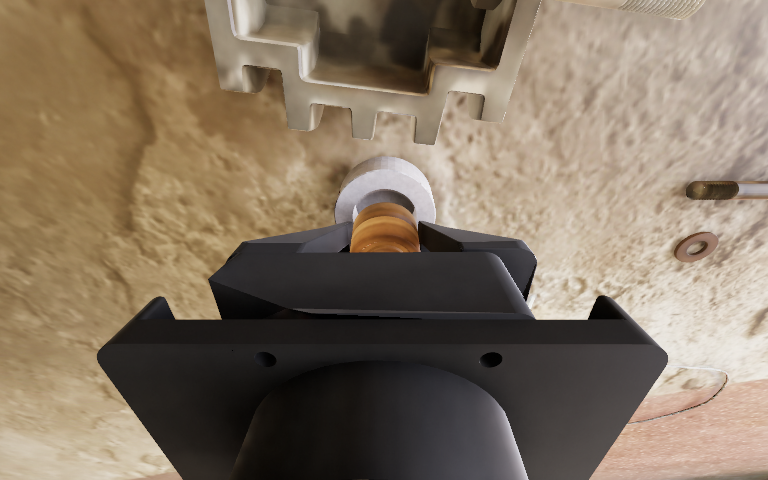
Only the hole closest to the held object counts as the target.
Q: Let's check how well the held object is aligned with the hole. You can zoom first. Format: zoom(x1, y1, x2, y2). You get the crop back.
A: zoom(320, 170, 430, 280)
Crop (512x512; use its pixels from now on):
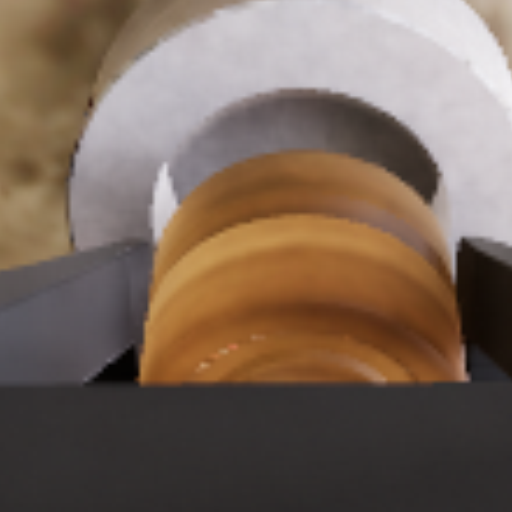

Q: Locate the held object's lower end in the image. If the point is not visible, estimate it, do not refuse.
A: (303, 266)

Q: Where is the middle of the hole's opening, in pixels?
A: (301, 225)

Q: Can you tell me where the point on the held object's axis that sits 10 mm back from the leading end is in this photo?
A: (303, 324)

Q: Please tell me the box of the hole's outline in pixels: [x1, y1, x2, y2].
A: [152, 88, 449, 346]

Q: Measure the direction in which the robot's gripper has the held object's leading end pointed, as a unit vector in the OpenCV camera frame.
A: [0.00, -0.66, 0.76]

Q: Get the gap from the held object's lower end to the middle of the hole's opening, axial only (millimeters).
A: 6

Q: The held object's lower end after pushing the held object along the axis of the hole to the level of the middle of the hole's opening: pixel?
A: (304, 240)

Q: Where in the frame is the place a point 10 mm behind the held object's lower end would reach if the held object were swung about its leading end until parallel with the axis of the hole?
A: (301, 315)

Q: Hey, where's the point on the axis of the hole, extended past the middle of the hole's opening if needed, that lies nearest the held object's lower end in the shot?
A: (300, 251)

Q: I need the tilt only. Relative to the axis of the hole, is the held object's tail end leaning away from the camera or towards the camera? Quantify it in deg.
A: 7° away

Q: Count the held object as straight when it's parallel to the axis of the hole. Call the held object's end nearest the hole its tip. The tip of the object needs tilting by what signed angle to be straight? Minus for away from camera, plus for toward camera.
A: -7°

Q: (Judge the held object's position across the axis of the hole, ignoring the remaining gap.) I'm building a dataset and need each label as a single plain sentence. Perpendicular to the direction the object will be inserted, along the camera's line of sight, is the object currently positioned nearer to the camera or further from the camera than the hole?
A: It is positioned further from the camera.

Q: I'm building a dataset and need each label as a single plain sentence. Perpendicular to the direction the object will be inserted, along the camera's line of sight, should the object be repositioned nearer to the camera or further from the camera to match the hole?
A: It should be repositioned nearer to the camera.
